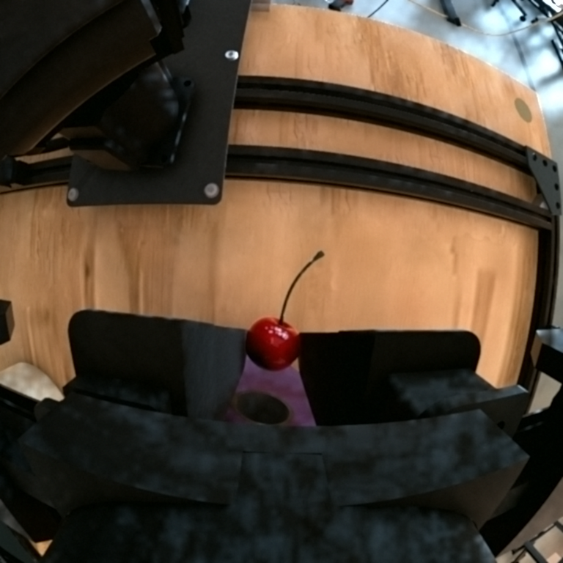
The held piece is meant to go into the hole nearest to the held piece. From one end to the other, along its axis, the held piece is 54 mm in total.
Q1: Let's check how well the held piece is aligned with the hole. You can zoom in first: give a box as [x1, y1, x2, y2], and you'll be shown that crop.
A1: [50, 120, 370, 440]
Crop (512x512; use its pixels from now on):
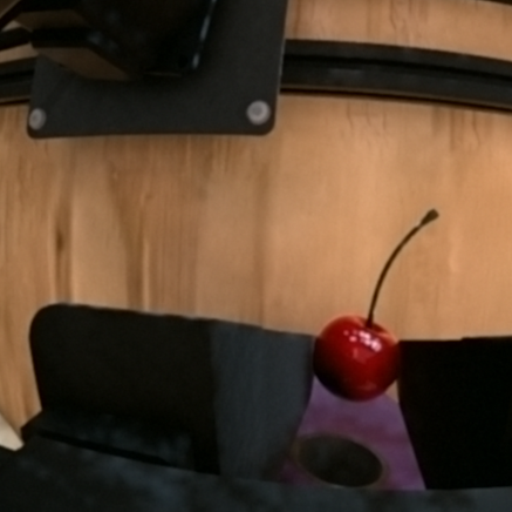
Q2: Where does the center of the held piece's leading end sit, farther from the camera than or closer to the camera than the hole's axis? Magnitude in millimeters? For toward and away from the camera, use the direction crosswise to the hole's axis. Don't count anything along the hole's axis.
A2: farther, 3.6 mm
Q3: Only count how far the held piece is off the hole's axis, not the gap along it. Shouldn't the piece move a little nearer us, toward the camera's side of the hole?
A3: Yes
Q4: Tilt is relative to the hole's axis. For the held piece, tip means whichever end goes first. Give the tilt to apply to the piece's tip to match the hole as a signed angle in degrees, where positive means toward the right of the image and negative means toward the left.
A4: +11°
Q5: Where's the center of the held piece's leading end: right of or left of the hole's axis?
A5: left
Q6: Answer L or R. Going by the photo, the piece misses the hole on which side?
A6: L
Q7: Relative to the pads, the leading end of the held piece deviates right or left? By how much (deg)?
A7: left, 20°
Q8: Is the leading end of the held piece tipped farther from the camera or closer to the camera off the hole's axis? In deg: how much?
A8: farther, 1°
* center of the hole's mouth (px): (339, 459)
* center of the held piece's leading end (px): (340, 392)
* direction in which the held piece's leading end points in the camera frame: [-0.41, 0.91, 0.09]
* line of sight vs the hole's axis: 60°
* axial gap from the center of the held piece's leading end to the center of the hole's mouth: 18.4 mm
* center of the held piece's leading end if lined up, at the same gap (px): (354, 400)
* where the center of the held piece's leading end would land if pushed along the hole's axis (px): (327, 450)
